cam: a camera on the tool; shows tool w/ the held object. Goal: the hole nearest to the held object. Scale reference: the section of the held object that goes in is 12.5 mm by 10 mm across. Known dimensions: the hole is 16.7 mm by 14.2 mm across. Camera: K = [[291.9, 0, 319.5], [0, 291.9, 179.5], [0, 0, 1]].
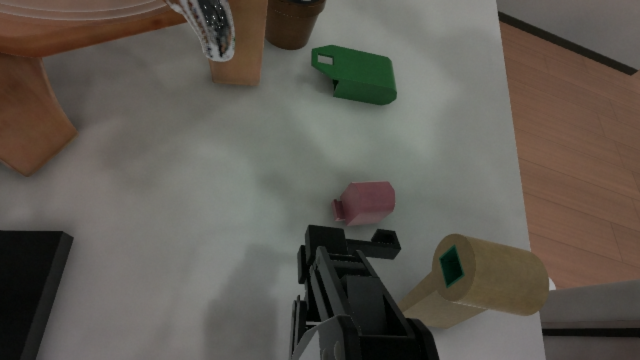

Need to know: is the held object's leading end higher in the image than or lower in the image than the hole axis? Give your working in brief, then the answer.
Leading end at [394, 245], hole at [450, 266]
Gap along the axis ≈ 33.8 mm
Pushed straight in, it lands at [449, 257]
Its miss has a component of 8.1 px up in the image
Scale that way ≈ 1.81 px/mm
Offset = 8.1 / 1.81 = 4.5 mm
So: Higher
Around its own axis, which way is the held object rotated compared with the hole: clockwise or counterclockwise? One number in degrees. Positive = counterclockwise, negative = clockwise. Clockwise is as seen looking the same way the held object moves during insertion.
6
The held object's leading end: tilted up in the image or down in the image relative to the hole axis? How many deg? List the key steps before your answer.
Leading end at [394, 245]
20 mm back along its center line: [360, 241]
If it were straight, that would be at [360, 237]
The difference has a component of 3.6 px down in the image
At about 1.89 px/mm, that's 3.6 / 1.89 = 1.9 mm
Its back end leans asin(1.9 / 20) = 5° that way, so its leading end points up in the image
So: Up, 5°
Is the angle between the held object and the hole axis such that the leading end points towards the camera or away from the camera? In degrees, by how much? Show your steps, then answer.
If it were straight, the held object would be seen about 65° from end-on
It's seen about 61° from end-on
Its back end leans 65 - 61 = 4° towards the camera, so its leading end points away from the camera
So: Away, 4°
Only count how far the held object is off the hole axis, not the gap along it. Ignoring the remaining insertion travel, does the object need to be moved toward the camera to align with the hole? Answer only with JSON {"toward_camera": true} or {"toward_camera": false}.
{"toward_camera": true}
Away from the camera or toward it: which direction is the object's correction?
Toward the camera.
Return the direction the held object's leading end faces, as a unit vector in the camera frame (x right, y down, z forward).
[0.96, 0.16, 0.24]
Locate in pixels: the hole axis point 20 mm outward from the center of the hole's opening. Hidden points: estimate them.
[418, 259]
